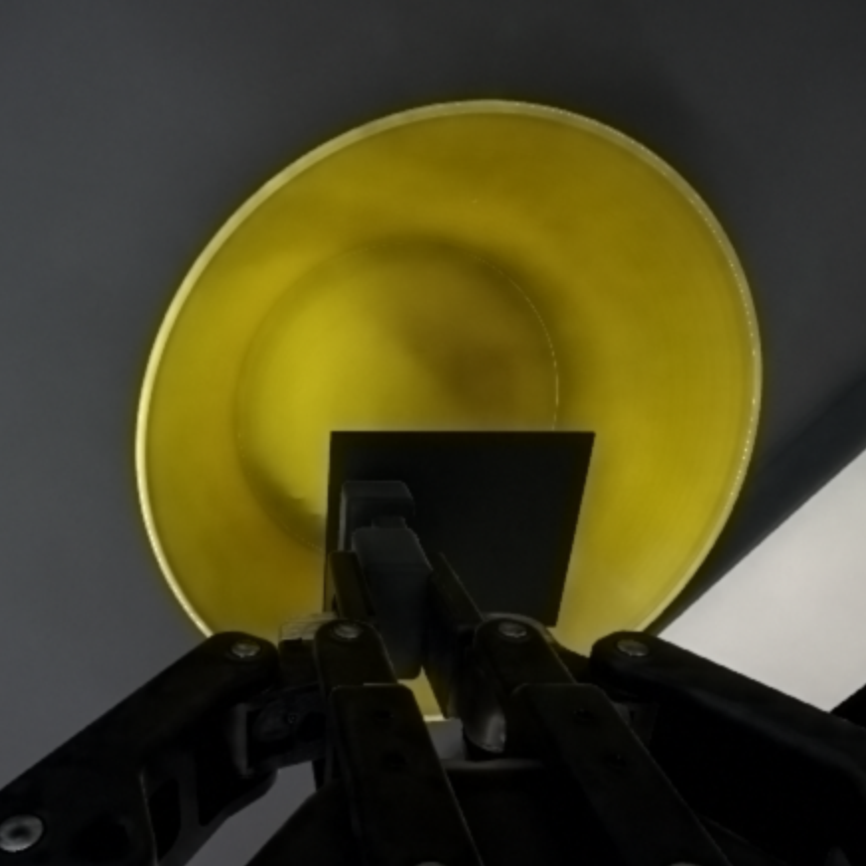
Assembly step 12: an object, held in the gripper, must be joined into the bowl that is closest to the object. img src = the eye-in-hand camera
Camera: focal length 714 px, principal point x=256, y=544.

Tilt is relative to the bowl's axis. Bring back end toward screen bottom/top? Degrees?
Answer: Toward screen top, 2°
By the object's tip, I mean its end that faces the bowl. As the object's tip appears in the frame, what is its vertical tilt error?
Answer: Tip tilted up
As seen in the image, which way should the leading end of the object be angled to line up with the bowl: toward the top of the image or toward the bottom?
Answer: bottom
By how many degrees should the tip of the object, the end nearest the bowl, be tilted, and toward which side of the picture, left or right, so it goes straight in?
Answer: 4° to the left
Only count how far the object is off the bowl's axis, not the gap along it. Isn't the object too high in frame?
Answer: No
